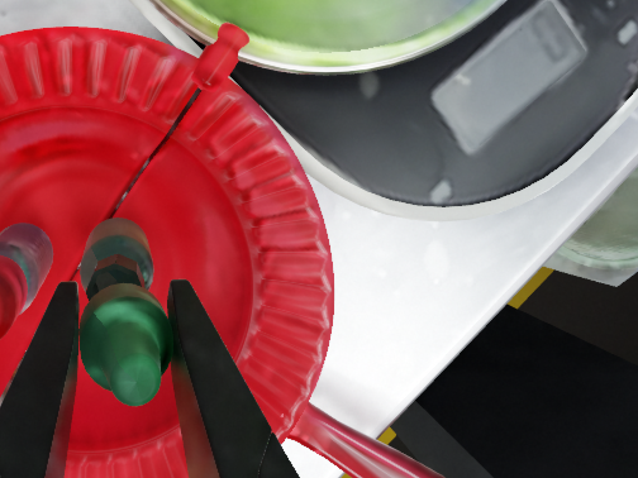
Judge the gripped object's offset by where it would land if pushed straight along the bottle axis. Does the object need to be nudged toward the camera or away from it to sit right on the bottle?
Toward it
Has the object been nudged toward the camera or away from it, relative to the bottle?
Away from it
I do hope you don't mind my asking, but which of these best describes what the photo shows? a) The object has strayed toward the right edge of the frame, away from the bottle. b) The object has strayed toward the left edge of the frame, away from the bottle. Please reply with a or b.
a
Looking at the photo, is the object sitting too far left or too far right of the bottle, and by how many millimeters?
Too far right, 3 mm
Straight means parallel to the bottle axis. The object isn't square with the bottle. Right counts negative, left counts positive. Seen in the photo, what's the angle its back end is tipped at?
-3.2°
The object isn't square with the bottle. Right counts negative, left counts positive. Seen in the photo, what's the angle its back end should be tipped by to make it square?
3.2°
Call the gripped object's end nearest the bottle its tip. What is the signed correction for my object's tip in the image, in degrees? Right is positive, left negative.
3.2°
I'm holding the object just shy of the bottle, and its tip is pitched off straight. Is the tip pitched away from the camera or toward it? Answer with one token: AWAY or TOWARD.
AWAY
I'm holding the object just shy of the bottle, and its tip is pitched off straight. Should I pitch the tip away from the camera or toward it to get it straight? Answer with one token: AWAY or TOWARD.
TOWARD
